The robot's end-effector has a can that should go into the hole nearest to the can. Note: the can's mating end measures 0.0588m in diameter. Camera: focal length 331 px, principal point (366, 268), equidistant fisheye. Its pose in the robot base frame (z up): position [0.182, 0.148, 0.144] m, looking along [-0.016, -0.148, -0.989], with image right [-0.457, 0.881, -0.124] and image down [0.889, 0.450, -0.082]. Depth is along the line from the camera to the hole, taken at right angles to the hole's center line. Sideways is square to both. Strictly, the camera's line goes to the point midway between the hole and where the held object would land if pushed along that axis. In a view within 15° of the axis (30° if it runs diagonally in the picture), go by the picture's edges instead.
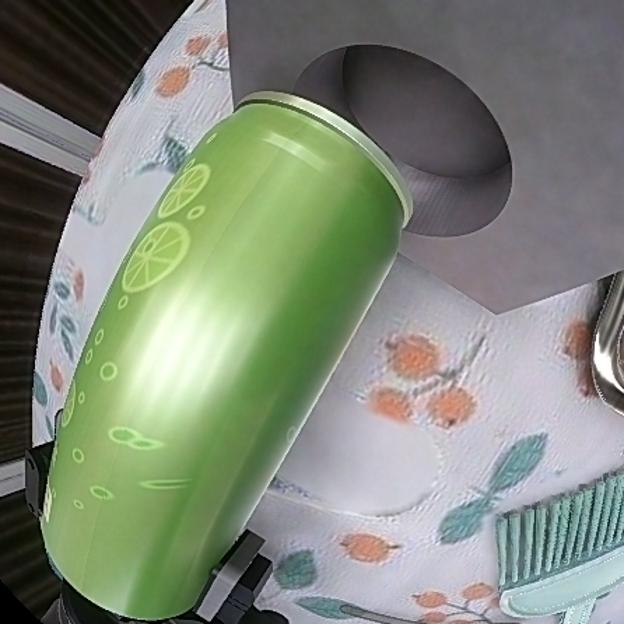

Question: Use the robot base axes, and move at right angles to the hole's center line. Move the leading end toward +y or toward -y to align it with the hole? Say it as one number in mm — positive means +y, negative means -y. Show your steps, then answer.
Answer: Move to the right ≈ 12.9 mm, along [0.14, 0.92, -0.36]
Move away from the viewer ≈ -13.7 mm, along [0.34, -0.39, -0.86]
y: 12.9 × 0.92 + -13.7 × -0.39 = 17.2 mm
Answer: +17.2
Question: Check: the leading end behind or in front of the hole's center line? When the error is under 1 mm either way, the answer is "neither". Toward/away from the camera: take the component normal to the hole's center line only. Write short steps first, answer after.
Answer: Leading end at (319, 167), hole at (390, 157)
Gap along the axis ≈ 6.1 mm
Pushed straight in, it lands at (331, 153)
Its miss has a component of 32.0 px away from the viewer
Scale that way ≈ 2.33 px/mm
Offset = 32.0 / 2.33 = 13.7 mm
Answer: Behind
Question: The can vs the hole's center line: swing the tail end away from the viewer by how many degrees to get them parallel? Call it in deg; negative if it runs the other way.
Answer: -10
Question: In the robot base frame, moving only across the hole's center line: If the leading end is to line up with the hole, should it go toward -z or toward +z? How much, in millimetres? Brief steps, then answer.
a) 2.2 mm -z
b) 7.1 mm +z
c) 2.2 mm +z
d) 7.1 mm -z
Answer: Move to the right ≈ 12.9 mm, along [0.14, 0.92, -0.36]
Move away from the viewer ≈ -13.7 mm, along [0.34, -0.39, -0.86]
z: 12.9 × -0.36 + -13.7 × -0.86 = 7.1 mm
Answer: b
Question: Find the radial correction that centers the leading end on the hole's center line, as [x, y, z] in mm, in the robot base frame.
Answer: [-2.8, 17.2, 7.0]
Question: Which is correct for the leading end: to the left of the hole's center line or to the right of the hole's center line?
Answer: Left
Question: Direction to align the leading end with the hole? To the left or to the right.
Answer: Right
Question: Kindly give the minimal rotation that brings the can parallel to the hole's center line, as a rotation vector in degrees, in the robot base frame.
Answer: [0, -10, 1]
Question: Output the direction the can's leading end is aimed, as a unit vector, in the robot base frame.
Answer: [-0.98, 0.02, -0.19]
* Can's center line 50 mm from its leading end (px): (216, 330)
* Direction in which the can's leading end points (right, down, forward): [0.49, -0.85, 0.20]
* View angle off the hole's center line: 49°
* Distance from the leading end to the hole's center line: 18.8 mm
